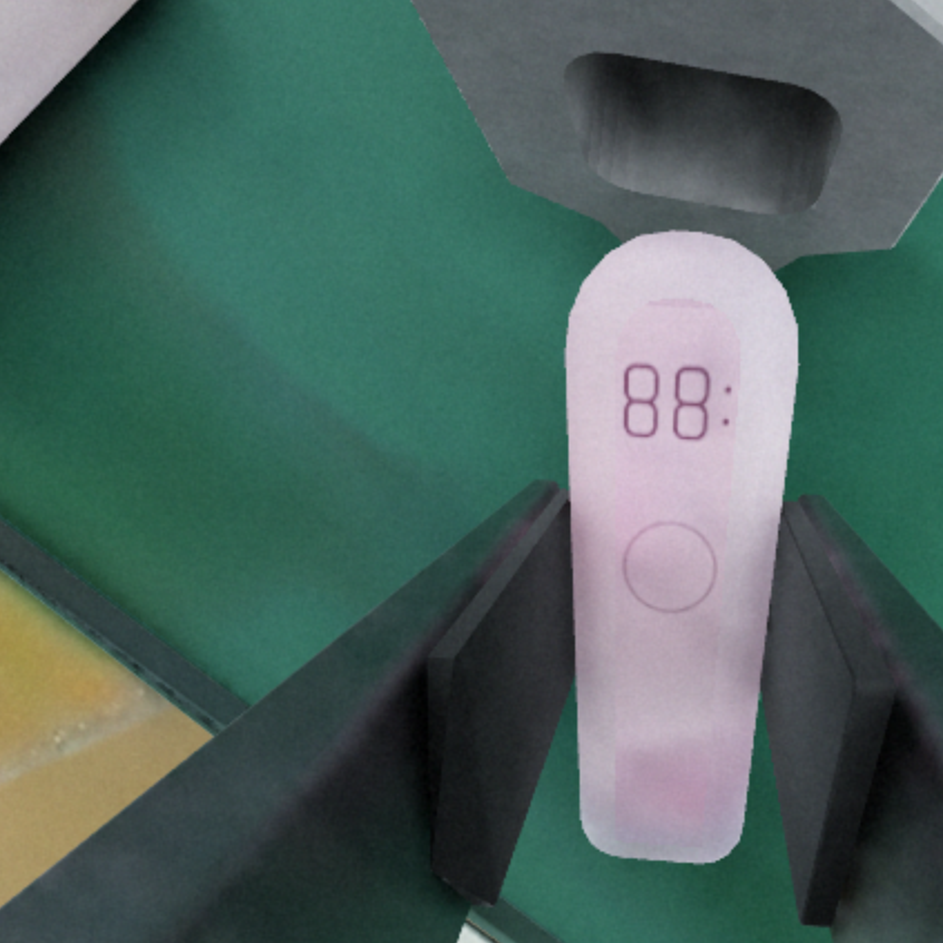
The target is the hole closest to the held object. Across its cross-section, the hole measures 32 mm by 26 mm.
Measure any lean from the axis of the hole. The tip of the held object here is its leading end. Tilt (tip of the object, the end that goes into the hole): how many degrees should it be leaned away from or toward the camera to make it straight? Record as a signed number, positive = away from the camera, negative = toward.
13°
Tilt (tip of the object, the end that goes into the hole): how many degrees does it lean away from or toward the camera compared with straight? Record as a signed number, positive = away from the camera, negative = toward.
-13°
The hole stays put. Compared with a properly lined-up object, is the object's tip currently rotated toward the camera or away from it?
The tip is rotated 13° toward the camera.
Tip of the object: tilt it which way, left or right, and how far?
7° to the right
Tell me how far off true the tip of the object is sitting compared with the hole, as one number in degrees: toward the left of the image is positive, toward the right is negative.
7°
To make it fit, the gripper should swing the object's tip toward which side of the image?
Right
